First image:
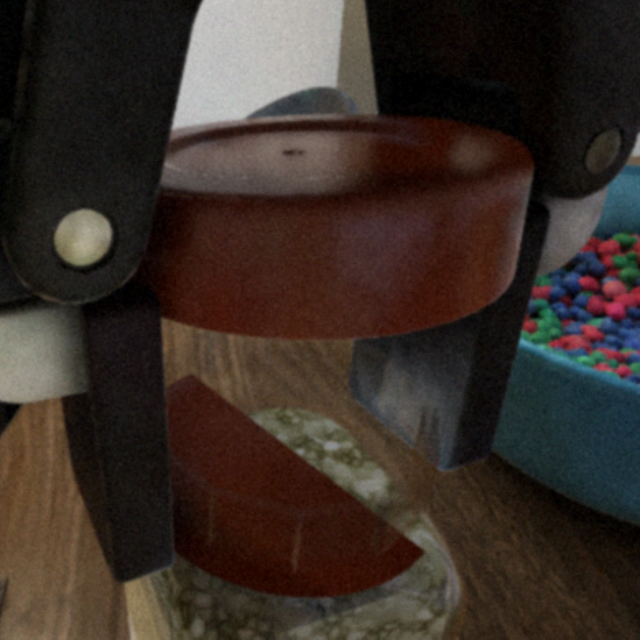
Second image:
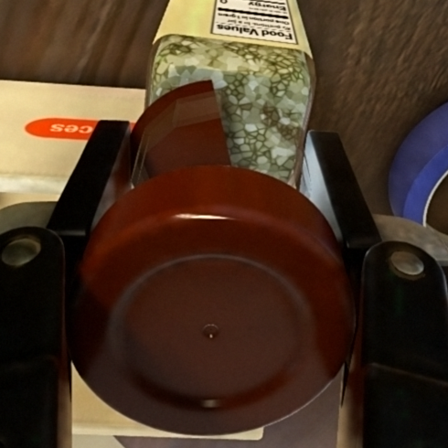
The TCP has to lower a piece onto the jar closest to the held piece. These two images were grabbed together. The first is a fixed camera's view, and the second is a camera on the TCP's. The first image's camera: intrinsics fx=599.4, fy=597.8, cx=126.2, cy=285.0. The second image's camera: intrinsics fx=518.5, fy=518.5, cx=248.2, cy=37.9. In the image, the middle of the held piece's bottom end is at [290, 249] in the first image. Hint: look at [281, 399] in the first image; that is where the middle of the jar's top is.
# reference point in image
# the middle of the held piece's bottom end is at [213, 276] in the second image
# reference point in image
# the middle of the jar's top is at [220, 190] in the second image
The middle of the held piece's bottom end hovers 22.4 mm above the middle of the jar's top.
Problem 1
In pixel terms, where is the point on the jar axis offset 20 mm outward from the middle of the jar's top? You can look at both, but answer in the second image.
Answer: [216, 266]

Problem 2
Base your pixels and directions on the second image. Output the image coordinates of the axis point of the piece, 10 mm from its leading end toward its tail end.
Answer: [211, 324]

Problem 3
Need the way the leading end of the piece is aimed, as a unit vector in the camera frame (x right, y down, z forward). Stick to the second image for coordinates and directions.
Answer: [-0.04, -0.31, 0.95]

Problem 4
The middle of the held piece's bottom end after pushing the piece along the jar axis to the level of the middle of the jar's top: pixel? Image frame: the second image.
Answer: [218, 189]

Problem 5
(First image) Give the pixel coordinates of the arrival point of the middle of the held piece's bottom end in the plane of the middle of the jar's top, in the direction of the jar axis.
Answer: [277, 399]

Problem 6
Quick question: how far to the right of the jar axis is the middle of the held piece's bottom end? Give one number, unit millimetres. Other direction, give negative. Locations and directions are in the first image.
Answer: -1

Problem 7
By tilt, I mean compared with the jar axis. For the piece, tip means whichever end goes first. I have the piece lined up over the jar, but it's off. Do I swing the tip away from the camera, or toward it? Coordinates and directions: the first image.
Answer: Away from the camera.

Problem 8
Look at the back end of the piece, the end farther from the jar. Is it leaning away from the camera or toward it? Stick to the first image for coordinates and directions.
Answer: Away

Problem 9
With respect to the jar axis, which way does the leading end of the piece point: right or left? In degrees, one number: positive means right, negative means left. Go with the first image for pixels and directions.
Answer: +3

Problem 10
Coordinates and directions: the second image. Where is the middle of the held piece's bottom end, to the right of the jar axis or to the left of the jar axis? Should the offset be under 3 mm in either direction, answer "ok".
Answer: ok
